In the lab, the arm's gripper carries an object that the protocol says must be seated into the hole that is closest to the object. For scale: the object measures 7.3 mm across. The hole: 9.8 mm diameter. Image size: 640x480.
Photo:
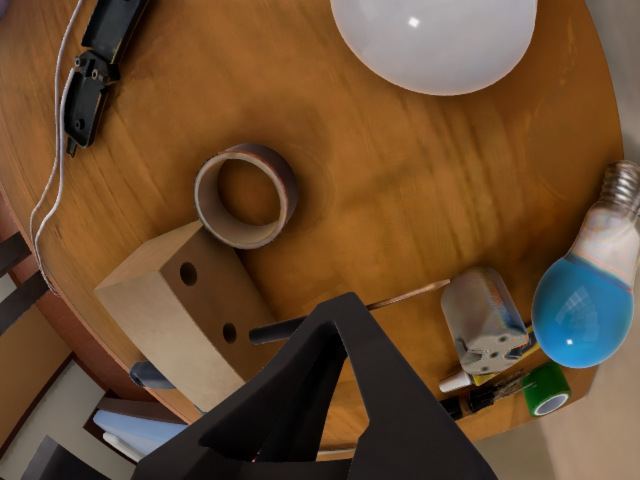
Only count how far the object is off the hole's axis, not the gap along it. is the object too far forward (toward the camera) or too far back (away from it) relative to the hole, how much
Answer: too far forward, 1.9 mm

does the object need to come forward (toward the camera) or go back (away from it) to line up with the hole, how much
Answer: back, 1.9 mm

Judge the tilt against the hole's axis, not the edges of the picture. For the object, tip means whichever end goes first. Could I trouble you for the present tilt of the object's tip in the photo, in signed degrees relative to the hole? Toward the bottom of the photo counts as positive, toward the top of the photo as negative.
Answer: +4°

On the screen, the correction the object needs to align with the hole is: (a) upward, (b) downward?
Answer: (a) upward

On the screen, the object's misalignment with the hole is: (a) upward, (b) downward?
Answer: (b) downward

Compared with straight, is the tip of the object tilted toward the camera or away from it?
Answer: The tip is tilted 12° away from the camera.

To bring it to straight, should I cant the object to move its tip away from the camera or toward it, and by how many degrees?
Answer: Tip toward the camera, 12°

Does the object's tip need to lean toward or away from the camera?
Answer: It needs to lean toward the camera.
